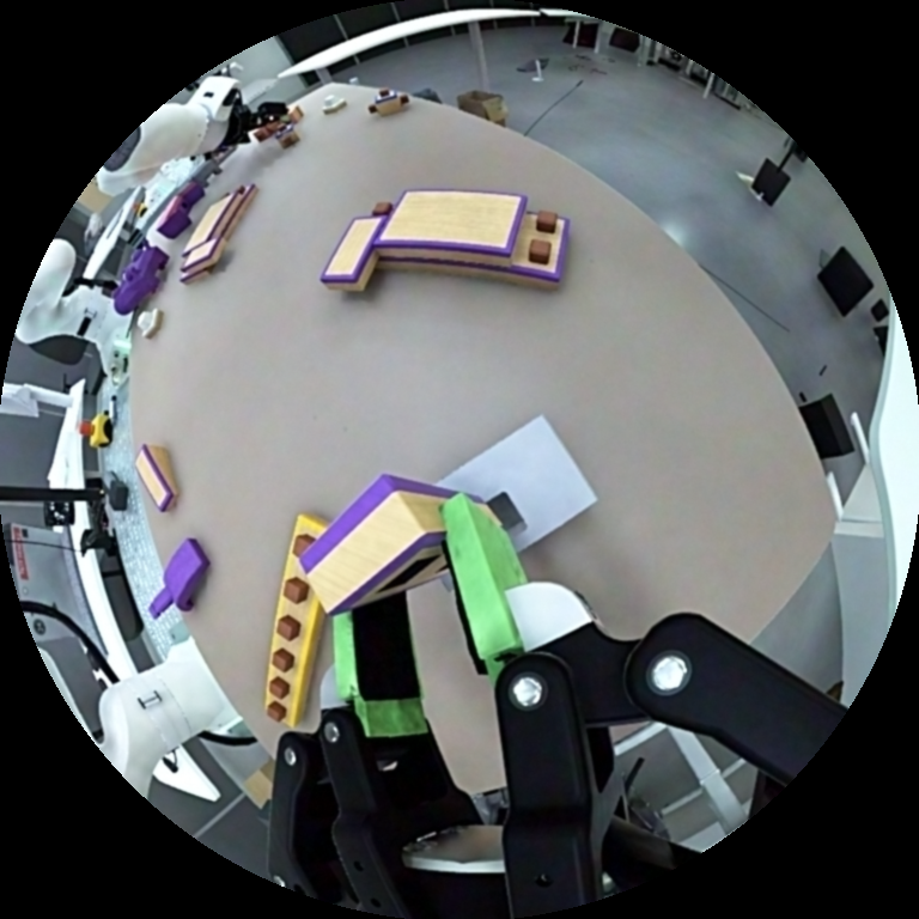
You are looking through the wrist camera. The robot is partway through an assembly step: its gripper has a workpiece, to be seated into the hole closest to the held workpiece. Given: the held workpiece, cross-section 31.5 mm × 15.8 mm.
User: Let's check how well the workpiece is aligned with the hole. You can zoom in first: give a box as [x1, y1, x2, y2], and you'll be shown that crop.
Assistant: [280, 410, 560, 690]
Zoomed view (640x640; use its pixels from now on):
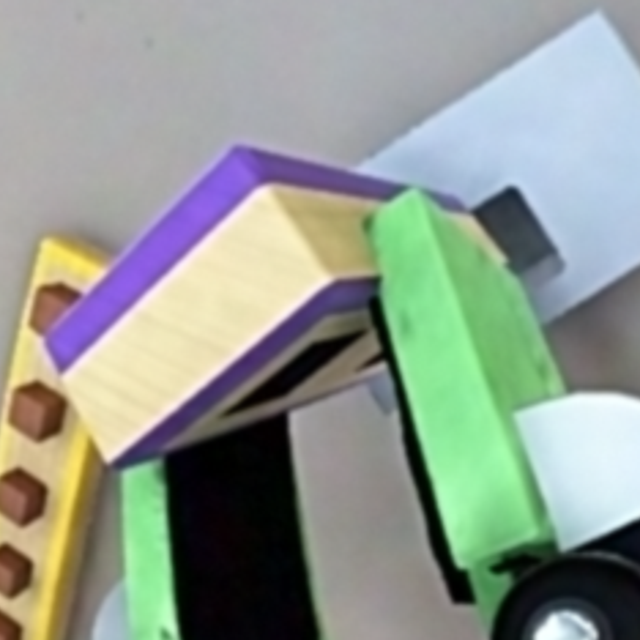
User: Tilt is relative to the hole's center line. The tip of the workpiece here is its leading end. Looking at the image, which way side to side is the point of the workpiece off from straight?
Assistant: Right
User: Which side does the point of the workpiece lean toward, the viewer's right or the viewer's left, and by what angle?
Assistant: The viewer's right, 11°
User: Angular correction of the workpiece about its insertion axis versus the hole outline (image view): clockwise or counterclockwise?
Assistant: clockwise
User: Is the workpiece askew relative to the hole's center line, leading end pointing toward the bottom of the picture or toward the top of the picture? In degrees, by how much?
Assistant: down, 5°
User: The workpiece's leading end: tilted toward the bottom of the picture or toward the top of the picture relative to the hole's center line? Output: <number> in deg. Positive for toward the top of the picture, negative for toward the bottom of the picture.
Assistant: -5
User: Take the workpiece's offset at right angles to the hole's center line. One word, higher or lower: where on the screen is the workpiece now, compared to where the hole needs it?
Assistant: lower
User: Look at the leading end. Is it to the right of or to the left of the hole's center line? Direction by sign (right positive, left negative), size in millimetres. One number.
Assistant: -6.8
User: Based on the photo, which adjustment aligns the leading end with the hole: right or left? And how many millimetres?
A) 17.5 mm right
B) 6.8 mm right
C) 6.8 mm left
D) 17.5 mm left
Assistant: B
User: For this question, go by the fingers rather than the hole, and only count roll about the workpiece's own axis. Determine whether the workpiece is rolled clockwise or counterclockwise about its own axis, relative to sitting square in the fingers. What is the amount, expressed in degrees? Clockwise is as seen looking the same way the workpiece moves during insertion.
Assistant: counterclockwise, 9°
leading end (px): (412, 289)
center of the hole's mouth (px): (460, 275)
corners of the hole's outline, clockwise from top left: (355, 280), (514, 181), (569, 268), (408, 365)
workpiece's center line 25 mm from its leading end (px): (348, 299)
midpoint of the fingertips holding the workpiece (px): (312, 311)
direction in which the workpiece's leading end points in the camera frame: [0.34, 0.17, 0.92]
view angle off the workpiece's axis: 20°
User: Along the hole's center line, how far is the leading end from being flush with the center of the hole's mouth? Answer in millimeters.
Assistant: Unclear when looking along the axis: probably 6 to 20 mm. A side view would settle it.
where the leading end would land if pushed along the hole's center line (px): (423, 279)
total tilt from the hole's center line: 12°
